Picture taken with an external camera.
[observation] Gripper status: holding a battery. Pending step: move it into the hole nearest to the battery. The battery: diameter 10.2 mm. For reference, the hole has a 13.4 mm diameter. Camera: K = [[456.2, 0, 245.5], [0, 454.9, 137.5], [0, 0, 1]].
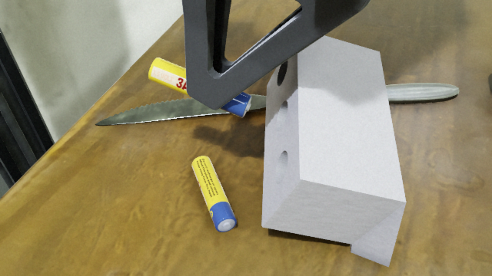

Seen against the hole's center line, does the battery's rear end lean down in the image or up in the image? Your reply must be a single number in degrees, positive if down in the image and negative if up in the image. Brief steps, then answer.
Leading end at [249, 107]
30 mm back along its center line: [183, 80]
If it were straight, that would be at [178, 90]
The difference has a component of 10.6 px up in the image
At about 2.43 px/mm, that's 10.6 / 2.43 = 4.4 mm
Its rear end leans asin(4.4 / 30) = 8° that way, so its leading end points down in the image
So: -8
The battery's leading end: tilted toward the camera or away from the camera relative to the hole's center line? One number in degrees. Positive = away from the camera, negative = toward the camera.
-17
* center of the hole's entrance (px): [281, 115]
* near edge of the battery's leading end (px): [248, 106]
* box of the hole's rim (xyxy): [276, 100, 287, 131]
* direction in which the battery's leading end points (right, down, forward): [0.92, 0.38, -0.08]
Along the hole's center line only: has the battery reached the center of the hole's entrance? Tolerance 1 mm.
no
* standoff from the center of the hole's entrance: 14.5 mm
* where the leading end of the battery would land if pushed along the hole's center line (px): [281, 115]
